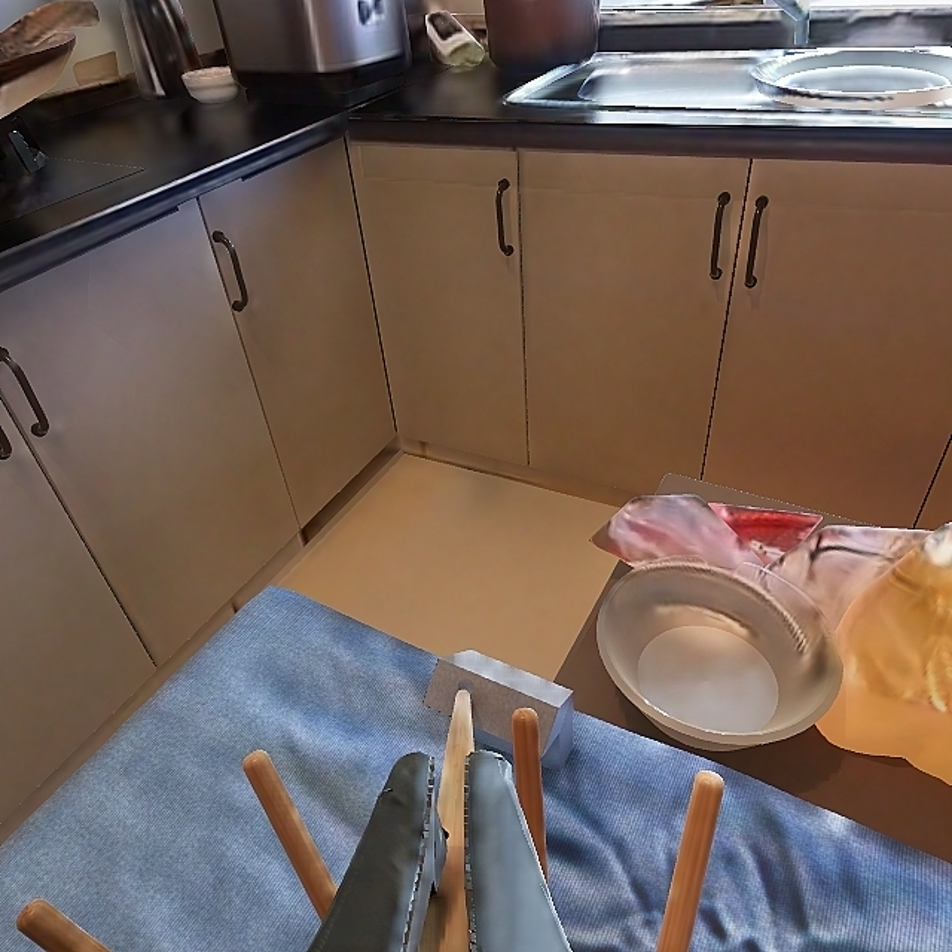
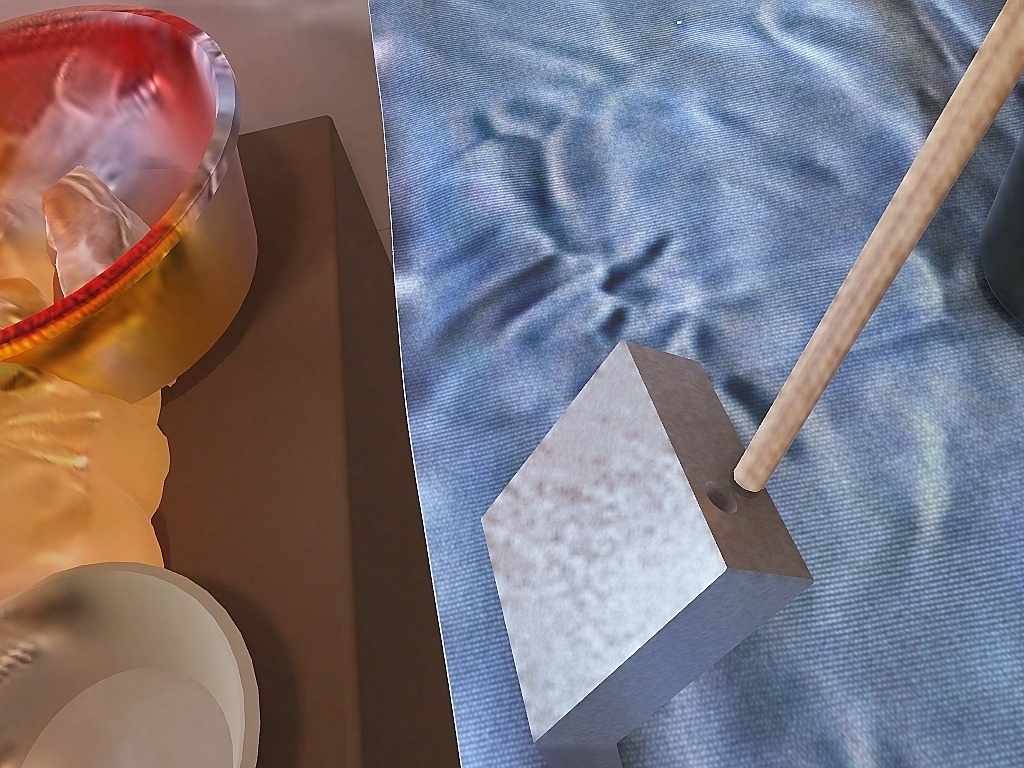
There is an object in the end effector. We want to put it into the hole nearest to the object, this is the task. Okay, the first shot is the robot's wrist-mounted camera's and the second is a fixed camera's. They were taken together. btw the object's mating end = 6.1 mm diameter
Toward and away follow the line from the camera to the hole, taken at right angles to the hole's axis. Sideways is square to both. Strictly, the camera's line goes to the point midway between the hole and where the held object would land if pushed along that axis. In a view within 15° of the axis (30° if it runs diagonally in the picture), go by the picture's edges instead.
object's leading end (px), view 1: (463, 696)
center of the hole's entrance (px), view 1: (466, 686)
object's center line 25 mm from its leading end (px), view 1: (462, 704)
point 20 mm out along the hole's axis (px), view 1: (453, 692)
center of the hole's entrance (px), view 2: (721, 496)
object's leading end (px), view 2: (745, 484)
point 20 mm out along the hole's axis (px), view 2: (798, 421)
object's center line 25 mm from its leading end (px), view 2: (818, 363)
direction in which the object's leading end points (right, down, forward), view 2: [-0.35, 0.83, 0.43]
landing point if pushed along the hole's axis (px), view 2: (734, 496)
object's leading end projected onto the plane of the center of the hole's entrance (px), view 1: (464, 695)
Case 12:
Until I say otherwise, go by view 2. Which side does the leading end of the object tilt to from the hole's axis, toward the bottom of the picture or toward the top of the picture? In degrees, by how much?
13.0 deg down
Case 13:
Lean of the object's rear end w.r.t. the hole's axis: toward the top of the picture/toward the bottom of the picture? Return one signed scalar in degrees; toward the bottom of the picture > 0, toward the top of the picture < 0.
-13.0
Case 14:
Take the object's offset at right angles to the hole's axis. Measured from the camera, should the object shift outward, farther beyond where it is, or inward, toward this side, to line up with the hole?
Inward
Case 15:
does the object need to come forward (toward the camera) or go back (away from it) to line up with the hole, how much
forward, 3.3 mm
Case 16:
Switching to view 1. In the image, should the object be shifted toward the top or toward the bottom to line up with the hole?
Toward the top
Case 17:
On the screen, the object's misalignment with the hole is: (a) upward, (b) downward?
(b) downward
